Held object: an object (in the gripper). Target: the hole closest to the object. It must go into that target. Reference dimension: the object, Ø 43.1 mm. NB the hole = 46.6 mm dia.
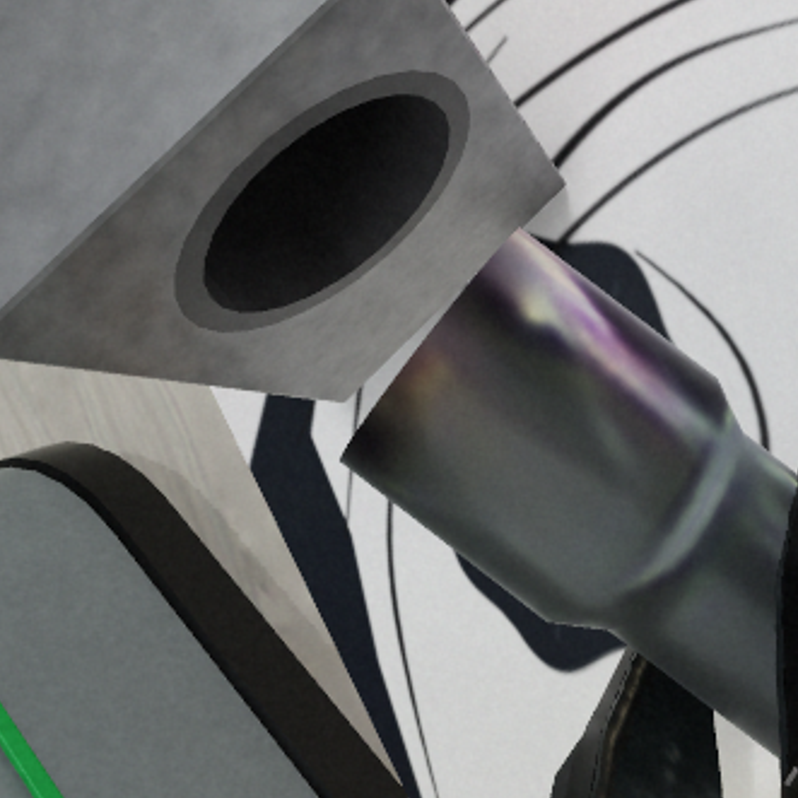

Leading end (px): (433, 341)
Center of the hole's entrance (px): (336, 208)
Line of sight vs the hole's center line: 62 degrees
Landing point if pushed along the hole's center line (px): (324, 218)
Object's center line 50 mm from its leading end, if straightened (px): (669, 606)
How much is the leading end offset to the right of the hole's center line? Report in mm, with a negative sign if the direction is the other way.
-2.5
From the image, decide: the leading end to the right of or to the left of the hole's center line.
Left
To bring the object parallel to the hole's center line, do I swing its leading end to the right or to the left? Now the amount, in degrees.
Right, 10 degrees
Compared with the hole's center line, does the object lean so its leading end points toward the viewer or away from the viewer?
Toward
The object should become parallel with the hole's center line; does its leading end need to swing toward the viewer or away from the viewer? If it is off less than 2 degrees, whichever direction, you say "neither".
Away
